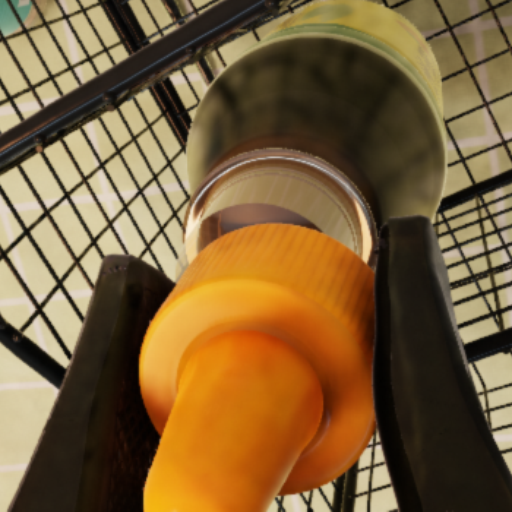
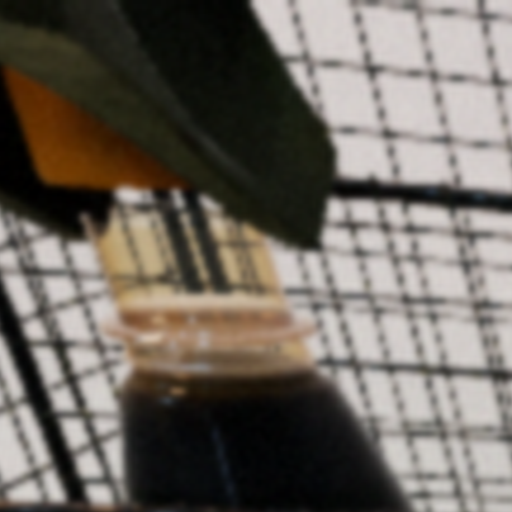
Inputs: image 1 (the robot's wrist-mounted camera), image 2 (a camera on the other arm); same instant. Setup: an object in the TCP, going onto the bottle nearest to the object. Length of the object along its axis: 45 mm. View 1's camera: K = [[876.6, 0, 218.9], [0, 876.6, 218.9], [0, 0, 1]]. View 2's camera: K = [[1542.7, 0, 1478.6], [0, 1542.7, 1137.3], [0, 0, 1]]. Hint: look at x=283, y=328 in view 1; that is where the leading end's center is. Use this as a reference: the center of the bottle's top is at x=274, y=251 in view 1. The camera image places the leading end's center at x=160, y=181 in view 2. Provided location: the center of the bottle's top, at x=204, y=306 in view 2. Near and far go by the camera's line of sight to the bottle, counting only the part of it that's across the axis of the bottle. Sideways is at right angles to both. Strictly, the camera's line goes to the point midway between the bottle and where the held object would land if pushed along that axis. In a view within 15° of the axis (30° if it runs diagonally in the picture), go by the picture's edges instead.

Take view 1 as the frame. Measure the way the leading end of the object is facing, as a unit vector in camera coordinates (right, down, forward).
[0.27, -0.31, 0.91]

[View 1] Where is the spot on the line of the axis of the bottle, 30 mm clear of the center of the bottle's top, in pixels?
x=237, y=335

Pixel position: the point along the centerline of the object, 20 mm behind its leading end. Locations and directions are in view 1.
x=249, y=400

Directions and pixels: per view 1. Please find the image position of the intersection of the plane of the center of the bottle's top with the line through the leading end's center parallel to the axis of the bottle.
x=301, y=274

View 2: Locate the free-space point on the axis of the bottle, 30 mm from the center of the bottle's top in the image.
x=135, y=106

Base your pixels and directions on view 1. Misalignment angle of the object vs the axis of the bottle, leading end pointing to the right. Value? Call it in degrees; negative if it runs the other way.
3

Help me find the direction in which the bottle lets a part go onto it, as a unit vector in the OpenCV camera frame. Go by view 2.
[-0.10, 0.80, 0.59]

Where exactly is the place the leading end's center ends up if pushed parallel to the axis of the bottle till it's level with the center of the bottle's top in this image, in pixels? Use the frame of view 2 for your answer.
x=205, y=312

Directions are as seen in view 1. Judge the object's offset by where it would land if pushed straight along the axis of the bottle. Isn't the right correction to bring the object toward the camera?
Yes

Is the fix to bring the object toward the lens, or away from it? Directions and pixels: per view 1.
Toward the lens, 2.0 mm.

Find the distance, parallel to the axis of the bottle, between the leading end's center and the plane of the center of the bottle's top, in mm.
19.9 mm

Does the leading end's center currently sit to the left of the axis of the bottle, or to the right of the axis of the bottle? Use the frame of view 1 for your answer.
Right

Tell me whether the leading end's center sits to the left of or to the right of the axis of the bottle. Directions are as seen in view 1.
Right
